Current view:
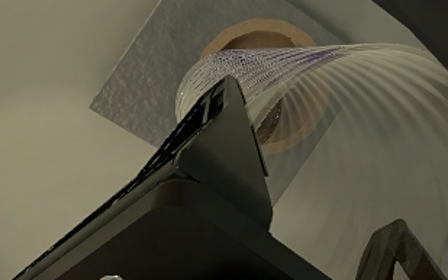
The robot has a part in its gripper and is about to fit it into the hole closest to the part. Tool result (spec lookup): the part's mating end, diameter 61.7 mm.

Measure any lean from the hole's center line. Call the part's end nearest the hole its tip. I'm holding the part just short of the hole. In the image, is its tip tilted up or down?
Down
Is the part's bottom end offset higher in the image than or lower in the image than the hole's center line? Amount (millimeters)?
6.0 mm lower
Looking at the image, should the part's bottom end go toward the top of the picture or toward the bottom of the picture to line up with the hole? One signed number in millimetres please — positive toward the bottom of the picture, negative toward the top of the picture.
-6.0
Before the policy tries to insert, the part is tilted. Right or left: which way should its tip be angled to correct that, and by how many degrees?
Right, 8.5 degrees
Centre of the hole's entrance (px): (263, 88)
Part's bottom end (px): (230, 104)
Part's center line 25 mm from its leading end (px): (244, 113)
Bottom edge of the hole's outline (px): (263, 144)
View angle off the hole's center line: 15.4°
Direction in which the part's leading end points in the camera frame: [-0.37, -0.12, 0.92]
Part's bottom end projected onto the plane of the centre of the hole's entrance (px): (228, 101)
